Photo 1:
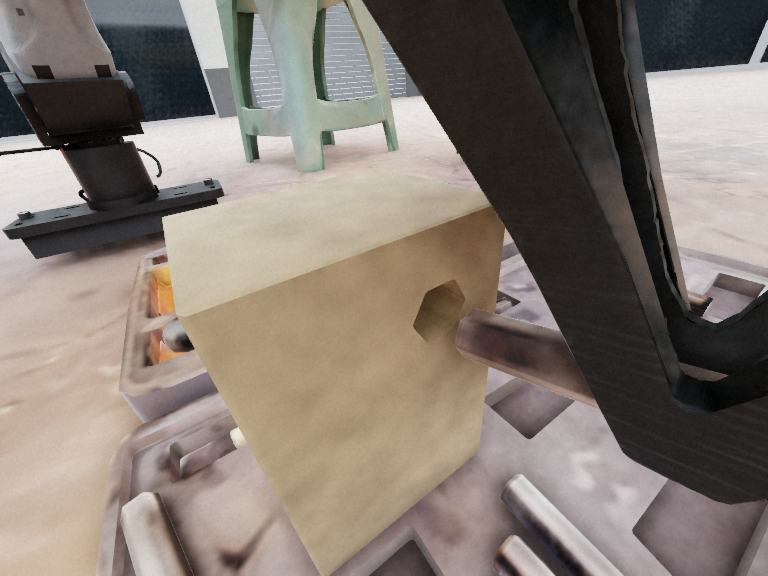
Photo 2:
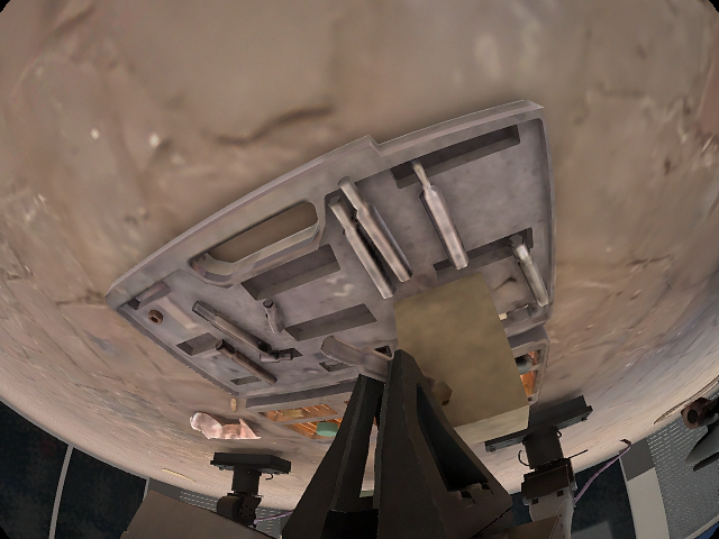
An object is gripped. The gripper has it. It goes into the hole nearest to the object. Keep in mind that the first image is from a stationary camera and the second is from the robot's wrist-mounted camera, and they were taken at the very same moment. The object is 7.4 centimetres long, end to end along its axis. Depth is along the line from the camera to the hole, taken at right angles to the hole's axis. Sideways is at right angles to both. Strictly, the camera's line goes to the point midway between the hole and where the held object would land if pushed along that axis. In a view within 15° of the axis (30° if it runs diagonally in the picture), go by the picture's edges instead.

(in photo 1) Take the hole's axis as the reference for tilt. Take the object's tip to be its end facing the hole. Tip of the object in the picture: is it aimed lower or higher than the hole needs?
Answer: lower

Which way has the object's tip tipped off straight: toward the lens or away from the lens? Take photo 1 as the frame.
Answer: Toward the lens, by 3.8°.

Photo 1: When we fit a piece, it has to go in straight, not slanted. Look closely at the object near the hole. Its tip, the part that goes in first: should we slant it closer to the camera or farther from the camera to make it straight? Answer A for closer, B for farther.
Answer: B

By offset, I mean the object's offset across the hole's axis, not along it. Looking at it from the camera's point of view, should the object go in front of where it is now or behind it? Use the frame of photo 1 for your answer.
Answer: front
